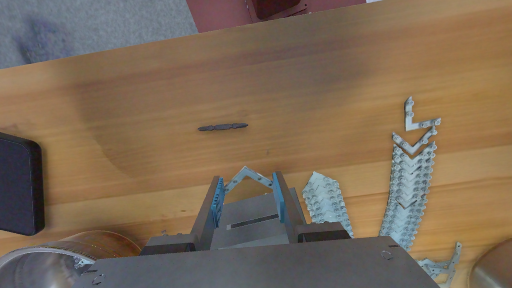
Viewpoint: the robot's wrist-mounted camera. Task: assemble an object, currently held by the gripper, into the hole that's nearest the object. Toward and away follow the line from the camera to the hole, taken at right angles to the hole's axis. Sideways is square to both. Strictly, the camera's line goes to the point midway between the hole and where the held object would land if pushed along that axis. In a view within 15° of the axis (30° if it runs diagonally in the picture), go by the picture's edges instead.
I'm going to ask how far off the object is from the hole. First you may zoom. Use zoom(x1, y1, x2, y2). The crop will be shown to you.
zoom(210, 140, 310, 240)
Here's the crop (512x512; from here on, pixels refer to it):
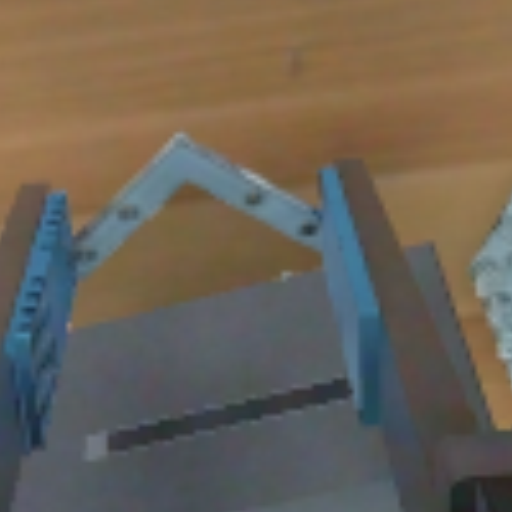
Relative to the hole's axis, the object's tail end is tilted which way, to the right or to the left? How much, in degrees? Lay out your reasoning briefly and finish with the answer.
Leading end at (201, 264)
30 mm back along its center line: (182, 155)
If it were straight, that would be at (155, 165)
The difference has a component of 28.9 px to the right
At about 5.5 px/mm, that's 28.9 / 5.5 = 5.3 mm
Its tail end leans asin(5.3 / 30) = 10° that way, so its leading end points to the left
Final answer: 10° right
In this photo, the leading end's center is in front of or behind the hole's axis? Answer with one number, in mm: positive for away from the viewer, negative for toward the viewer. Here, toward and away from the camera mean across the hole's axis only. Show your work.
Leading end at (201, 264), hole at (235, 413)
Gap along the axis ≈ 19.9 mm
Pushed straight in, it lands at (228, 320)
Its miss has a component of 84.9 px away from the viewer
Scale that way ≈ 4.21 px/mm
Offset = 84.9 / 4.21 = 20.2 mm
Final answer: 20.2
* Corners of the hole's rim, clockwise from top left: (106, 433), (366, 372), (371, 392), (105, 455)
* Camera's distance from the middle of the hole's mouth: 19.7 cm
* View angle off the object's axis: 41°
